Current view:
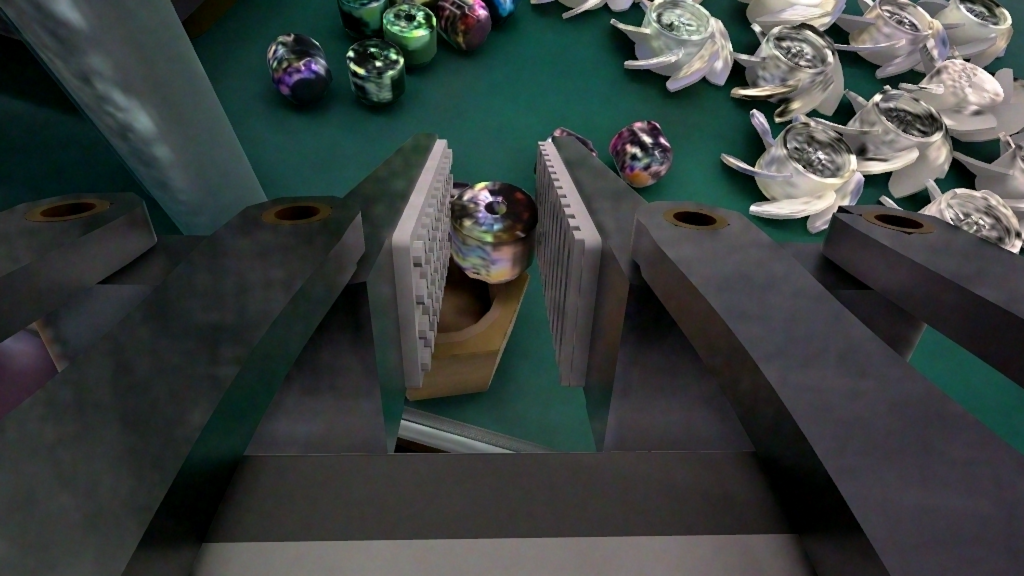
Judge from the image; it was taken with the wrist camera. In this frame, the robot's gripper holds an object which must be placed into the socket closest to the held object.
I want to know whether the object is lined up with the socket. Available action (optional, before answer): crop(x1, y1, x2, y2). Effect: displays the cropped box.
crop(280, 60, 660, 440)
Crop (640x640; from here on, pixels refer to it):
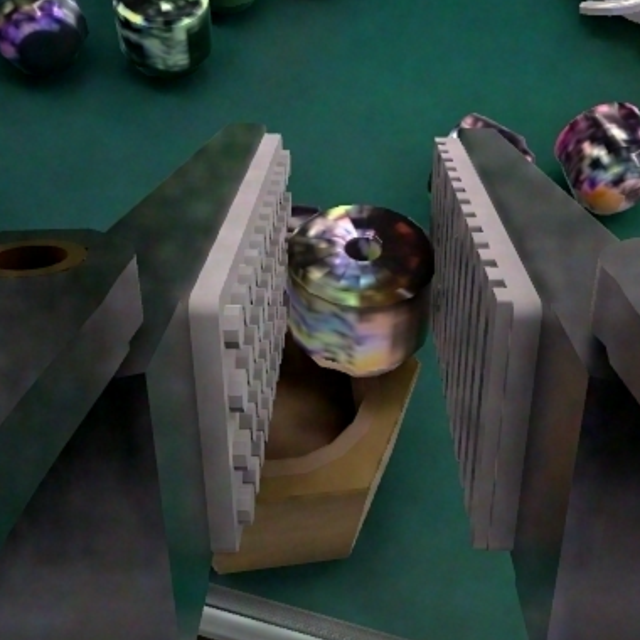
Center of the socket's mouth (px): (274, 374)
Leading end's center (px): (358, 342)
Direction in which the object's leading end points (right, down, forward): [-0.06, 0.65, 0.76]
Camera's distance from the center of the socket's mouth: 11.4 cm
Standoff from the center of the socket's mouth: 3 mm
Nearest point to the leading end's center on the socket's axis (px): (274, 364)
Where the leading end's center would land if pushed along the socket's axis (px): (356, 352)
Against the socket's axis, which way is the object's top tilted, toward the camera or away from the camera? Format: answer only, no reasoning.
Away
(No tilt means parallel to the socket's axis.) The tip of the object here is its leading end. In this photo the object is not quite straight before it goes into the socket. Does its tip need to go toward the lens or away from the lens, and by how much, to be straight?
Away from the lens, 12°
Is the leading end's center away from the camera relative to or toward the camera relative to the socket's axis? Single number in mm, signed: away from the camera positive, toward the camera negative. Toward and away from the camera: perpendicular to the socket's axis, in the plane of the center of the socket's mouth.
+5
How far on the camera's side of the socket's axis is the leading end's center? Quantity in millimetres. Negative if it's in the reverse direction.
-5
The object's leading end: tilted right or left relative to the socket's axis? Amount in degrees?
4° right
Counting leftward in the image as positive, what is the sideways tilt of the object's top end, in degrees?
4°
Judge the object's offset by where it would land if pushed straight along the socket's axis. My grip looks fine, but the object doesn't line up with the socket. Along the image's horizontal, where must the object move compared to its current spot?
To the left of it.
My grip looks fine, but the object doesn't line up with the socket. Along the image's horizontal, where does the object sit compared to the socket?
To the right of it.
